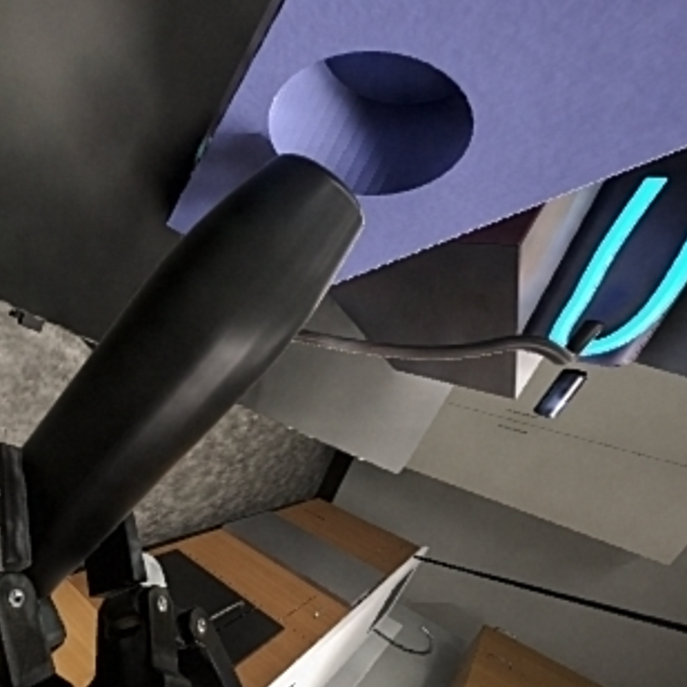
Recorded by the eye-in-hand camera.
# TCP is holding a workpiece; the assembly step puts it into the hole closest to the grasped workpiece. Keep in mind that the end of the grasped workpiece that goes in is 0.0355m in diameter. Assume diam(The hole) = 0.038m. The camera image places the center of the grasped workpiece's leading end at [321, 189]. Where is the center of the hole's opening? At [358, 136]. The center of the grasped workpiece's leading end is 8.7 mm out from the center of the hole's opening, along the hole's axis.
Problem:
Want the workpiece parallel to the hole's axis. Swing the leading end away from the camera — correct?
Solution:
yes
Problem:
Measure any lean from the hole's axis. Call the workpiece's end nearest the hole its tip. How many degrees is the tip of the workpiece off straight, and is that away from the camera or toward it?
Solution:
13°, toward the camera
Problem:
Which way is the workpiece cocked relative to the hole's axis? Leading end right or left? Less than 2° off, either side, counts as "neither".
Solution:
right
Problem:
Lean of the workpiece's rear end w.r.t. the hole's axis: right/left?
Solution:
left
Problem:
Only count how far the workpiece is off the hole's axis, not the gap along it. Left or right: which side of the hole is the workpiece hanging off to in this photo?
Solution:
left
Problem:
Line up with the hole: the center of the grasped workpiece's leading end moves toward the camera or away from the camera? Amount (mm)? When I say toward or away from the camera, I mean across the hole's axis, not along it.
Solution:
toward, 4.8 mm
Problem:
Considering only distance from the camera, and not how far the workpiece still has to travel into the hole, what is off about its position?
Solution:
It is too far from the camera
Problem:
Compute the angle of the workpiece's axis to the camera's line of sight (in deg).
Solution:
74°
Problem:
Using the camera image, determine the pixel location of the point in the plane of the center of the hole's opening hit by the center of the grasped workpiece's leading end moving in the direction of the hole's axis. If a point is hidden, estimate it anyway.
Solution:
[341, 149]
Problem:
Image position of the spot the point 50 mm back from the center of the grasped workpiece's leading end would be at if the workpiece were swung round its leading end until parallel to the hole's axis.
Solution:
[216, 396]
